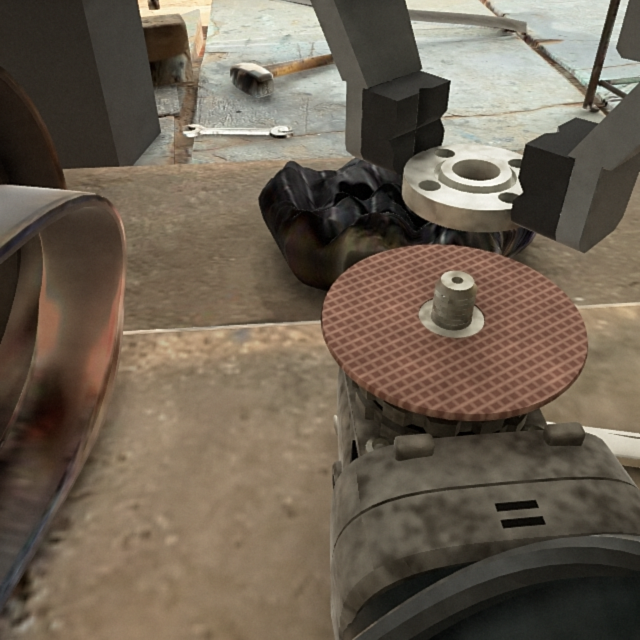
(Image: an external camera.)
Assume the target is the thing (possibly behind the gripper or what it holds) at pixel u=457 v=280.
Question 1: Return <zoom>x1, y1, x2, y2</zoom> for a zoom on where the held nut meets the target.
<zoom>380, 140, 580, 340</zoom>
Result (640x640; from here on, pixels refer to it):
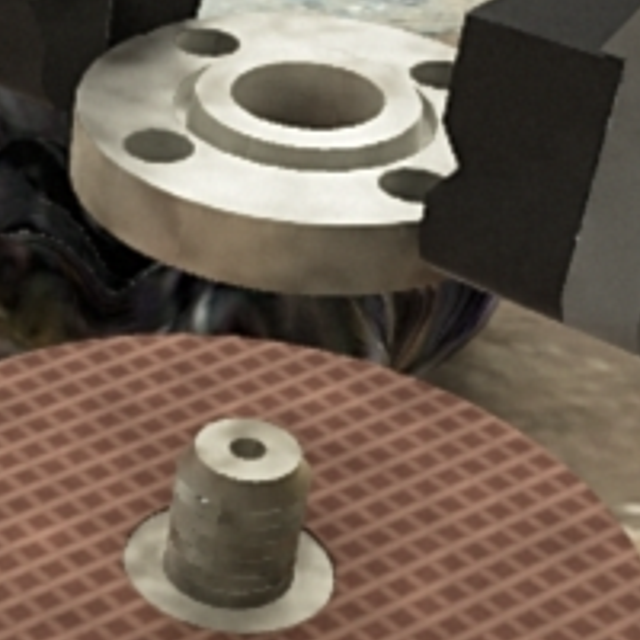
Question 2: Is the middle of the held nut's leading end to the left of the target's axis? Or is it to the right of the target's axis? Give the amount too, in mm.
Right, 0.1 mm
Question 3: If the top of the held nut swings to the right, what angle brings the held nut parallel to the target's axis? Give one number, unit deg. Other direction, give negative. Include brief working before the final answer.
Leading end at (294, 177)
10 mm back along its center line: (317, 37)
If it were straight, that would be at (318, 37)
The difference has a component of 1.0 px to the left
At about 16.0 px/mm, that's 1.0 / 16.0 = 0.1 mm
Its top leans asin(0.1 / 10) = 1° that way, so its leading end points to the right
So: +1
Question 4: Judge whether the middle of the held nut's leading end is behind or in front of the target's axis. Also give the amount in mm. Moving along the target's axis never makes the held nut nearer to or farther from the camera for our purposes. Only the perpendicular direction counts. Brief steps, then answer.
Leading end at (294, 177), target at (247, 448)
Gap along the axis ≈ 20.7 mm
Pushed straight on, it lands at (252, 428)
Its miss has a component of 20.5 px away from the viewer
Scale that way ≈ 7.92 px/mm
Offset = 20.5 / 7.92 = 2.6 mm
So: Behind, 2.6 mm
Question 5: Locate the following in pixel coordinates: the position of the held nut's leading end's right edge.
(526, 204)
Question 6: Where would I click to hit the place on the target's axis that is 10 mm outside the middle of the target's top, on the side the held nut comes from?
(267, 333)
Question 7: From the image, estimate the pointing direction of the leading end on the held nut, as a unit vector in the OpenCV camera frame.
[0.01, 0.77, 0.64]
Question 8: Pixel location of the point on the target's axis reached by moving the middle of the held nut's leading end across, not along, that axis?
(290, 196)
